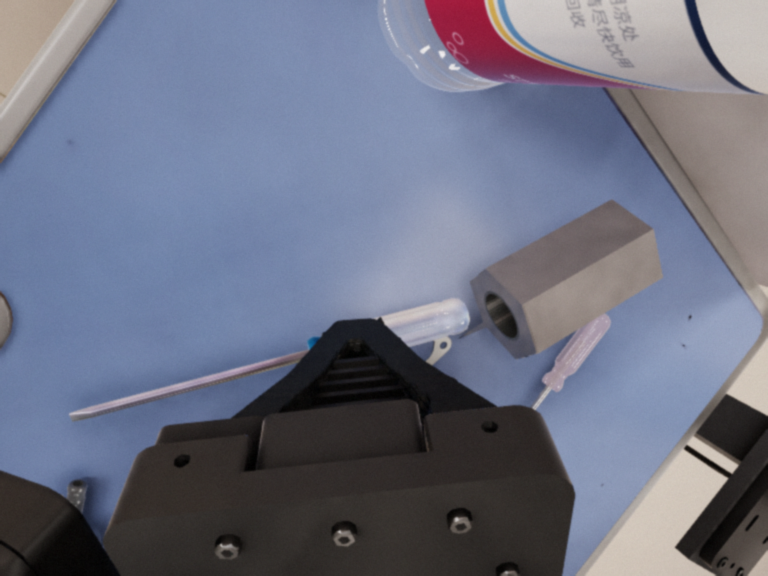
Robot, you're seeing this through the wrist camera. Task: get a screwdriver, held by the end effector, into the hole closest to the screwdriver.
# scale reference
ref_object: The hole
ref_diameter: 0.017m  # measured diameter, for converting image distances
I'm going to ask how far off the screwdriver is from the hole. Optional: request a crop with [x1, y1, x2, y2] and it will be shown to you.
[340, 220, 540, 420]
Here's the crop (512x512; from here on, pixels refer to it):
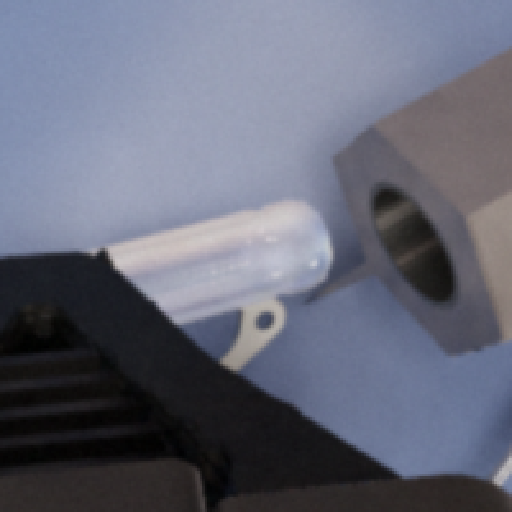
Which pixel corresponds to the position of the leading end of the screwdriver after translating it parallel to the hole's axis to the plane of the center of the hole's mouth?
(377, 207)
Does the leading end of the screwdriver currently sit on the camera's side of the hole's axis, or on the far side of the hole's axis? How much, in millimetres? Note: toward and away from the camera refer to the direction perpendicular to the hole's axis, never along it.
Far side, 3.8 mm
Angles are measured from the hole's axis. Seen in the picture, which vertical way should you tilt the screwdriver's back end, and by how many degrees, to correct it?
Down, 13.7°
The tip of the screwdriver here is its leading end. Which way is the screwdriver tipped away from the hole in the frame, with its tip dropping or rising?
dropping
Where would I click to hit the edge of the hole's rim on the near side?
(436, 233)
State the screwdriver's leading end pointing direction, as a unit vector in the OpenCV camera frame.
[0.95, -0.23, 0.22]
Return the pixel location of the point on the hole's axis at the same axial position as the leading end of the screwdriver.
(358, 277)
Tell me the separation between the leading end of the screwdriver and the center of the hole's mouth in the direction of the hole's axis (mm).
8.9 mm
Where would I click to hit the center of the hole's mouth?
(412, 245)
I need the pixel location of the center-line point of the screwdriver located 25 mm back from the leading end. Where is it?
(150, 283)
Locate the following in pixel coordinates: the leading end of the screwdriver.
(323, 237)
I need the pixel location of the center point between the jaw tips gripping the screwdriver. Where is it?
(46, 300)
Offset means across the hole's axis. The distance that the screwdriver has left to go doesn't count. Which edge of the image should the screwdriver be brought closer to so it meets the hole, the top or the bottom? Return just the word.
bottom
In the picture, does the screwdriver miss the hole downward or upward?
It misses upward in the picture.
